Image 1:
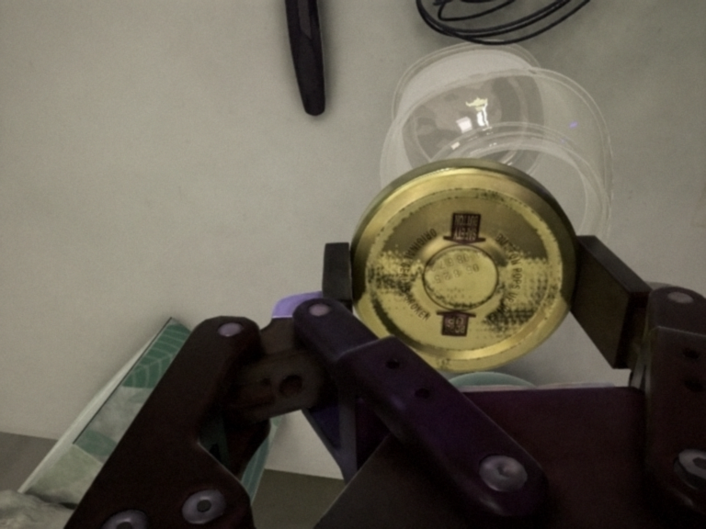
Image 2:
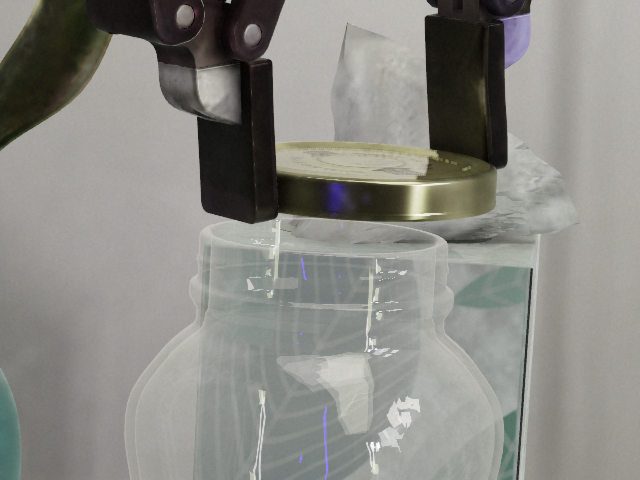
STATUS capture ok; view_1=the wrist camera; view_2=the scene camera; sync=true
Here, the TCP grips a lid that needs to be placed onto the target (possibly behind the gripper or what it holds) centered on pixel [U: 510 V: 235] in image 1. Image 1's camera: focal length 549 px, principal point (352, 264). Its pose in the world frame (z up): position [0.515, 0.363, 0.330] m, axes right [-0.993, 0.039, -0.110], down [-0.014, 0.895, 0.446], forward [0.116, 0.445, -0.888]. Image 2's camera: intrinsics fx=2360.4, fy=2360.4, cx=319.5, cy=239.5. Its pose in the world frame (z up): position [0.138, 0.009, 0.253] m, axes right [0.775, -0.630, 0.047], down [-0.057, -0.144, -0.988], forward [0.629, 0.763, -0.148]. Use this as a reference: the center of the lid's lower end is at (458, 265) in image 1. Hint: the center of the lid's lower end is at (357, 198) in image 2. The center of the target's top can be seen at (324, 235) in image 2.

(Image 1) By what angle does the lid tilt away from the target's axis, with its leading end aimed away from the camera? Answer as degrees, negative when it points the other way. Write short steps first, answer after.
If it were straight, the lid would be seen about 27° from end-on
It's seen about 26° from end-on
Its rear end leans 27 - 26 = 1° closer to the camera, so its leading end points farther from the camera
=> 1
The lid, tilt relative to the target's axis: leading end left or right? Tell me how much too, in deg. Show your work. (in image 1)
Leading end at (458, 265)
10 mm back along its center line: (461, 280)
If it were straight, that would be at (461, 281)
The difference has a component of 0.7 px right
At about 3.55 px/mm, that's 0.7 / 3.55 = 0.2 mm
Its rear end leans asin(0.2 / 10) = 1° that way, so its leading end points left
=> Left, 1°
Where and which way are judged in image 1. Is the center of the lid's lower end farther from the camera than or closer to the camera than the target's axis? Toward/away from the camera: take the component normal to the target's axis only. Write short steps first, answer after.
Image 1: leading end at (458, 265), target at (510, 235)
Image 2: leading end at (357, 198), target at (324, 235)
Let g be the gap along the axis, d the offset away from image 1's camera, and s the offset to the right in image 1
s ≈ -17.0 mm
In image 1 it looks 3.5 mm out along the axis: 0.42 g + 0.9 d + 0.1 s = 3.5
In image 2 it looks 9.1 mm out along the axis: 0.99 g + 0.08 d - 0.12 s = 9.1
Solving: g = 6.9 mm, d = 2.5 mm
=> Farther
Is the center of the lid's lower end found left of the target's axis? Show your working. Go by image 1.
Leading end at (458, 265), target at (510, 235)
Gap along the axis ≈ 6.9 mm
Pushed straight on, it lands at (457, 255)
Its miss has a component of 56.6 px left
Scale that way ≈ 3.33 px/mm
Offset = 56.6 / 3.33 = 17.0 mm
=> Yes
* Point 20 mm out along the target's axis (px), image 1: (521, 264)
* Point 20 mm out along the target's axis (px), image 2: (328, 150)
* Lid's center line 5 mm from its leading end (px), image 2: (358, 178)
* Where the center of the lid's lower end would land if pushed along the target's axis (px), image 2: (356, 227)
